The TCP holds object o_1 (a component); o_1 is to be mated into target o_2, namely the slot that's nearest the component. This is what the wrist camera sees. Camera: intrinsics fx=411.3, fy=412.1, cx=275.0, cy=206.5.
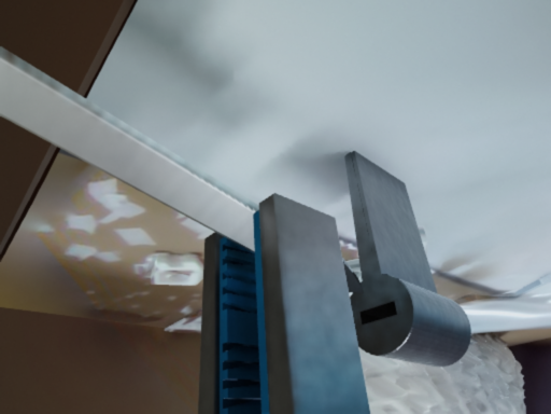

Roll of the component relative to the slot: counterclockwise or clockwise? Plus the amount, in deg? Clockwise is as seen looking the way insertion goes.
counterclockwise, 17 degrees

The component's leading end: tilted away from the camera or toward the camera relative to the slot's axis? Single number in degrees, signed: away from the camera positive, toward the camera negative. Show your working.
If it were straight, the component would be seen about 38° from end-on
It's seen about 45° from end-on
Its back end leans 45 - 38 = 7° away from the camera, so its leading end points toward the camera
=> -7

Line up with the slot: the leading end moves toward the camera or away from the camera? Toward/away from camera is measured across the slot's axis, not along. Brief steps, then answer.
Leading end at (364, 293), slot at (377, 313)
Gap along the axis ≈ 17.9 mm
Pushed straight in, it lands at (395, 303)
Its miss has a component of 14.8 px toward the camera
Scale that way ≈ 2.46 px/mm
Offset = 14.8 / 2.46 = 6.0 mm
=> away

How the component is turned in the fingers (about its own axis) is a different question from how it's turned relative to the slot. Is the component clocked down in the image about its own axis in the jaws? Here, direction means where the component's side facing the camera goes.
no

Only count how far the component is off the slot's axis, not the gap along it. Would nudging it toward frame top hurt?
Yes

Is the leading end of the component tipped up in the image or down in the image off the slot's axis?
down

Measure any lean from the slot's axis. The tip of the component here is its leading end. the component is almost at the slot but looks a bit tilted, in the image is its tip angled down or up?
its tip is angled down.

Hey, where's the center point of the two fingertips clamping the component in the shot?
(268, 231)

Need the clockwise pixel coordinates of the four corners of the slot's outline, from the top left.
(359, 312), (394, 301), (397, 314), (361, 324)

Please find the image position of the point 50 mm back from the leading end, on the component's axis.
(242, 223)

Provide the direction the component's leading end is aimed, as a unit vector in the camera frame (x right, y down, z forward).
[0.75, 0.47, 0.47]

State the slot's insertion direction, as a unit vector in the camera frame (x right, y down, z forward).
[0.73, 0.32, 0.60]

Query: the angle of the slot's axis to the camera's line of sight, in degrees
35 degrees

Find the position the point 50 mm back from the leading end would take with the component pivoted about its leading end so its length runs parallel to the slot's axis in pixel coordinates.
(243, 253)
